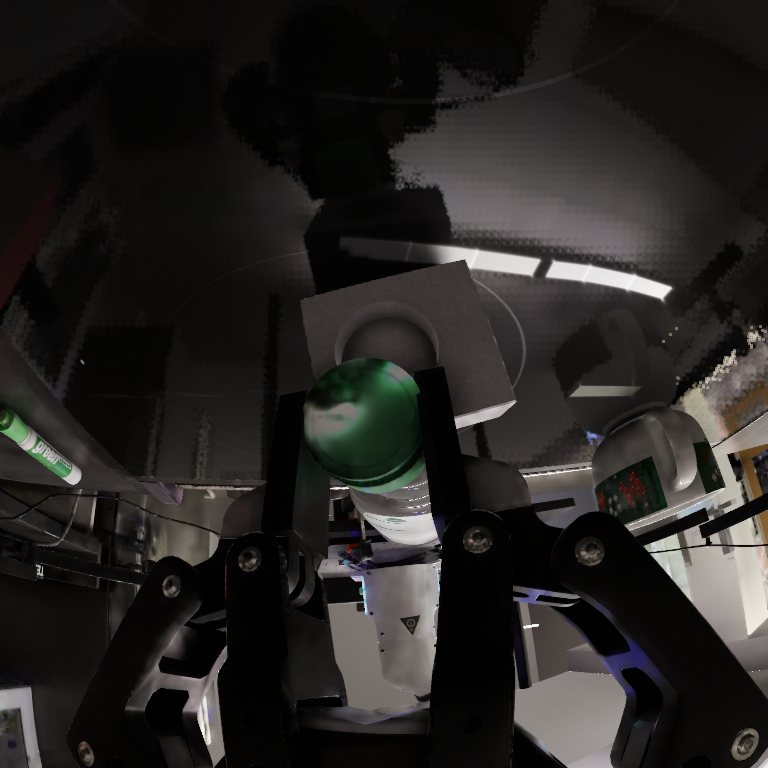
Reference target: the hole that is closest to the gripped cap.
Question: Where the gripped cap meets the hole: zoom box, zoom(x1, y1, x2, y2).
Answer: zoom(130, 210, 550, 630)
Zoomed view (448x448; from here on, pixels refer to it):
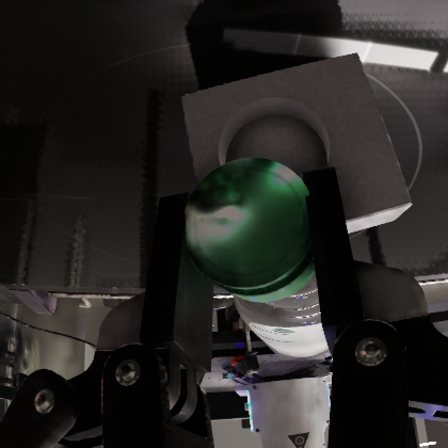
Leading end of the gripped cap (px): (264, 243)
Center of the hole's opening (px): (273, 147)
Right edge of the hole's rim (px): (329, 146)
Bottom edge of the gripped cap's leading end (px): (262, 302)
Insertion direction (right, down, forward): [0.07, 0.26, 0.96]
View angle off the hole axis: 21°
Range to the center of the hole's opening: 11.9 cm
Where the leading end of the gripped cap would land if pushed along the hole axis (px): (265, 245)

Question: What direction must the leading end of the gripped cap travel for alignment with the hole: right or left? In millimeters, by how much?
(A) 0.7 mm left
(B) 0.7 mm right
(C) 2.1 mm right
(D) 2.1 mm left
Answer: C

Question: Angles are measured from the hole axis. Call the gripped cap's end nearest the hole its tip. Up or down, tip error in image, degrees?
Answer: Down 7°

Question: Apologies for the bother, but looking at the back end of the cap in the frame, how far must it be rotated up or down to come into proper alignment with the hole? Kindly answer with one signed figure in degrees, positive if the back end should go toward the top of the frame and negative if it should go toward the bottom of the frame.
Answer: -7°

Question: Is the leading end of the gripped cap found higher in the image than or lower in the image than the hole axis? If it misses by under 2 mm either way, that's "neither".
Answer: Lower

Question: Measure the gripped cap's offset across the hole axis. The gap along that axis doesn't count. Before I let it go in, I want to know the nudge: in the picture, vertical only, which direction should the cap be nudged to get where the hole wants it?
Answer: Up
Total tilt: 10°
